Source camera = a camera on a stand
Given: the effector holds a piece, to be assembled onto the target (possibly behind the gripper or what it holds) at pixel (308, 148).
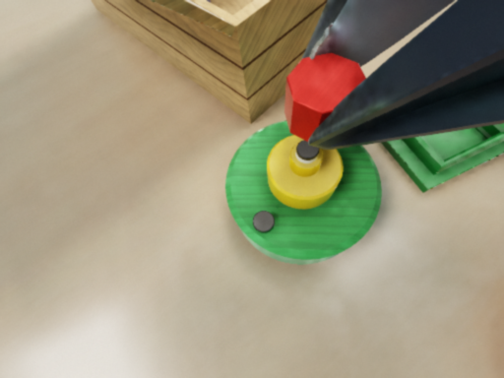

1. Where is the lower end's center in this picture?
[317, 117]
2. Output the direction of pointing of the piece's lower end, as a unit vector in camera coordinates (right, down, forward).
[0.09, 0.38, 0.92]
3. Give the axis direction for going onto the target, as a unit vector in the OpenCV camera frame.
[0.09, 0.39, 0.92]
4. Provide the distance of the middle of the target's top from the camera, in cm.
8.7 cm
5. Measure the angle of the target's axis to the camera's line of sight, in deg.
33
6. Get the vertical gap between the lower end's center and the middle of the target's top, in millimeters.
10
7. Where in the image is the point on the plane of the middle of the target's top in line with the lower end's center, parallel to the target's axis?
[313, 136]
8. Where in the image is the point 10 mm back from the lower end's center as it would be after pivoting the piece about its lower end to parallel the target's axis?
[323, 93]
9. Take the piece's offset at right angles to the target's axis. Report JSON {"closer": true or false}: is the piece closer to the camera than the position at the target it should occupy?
{"closer": false}
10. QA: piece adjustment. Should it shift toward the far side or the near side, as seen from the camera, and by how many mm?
Near side, 5 mm
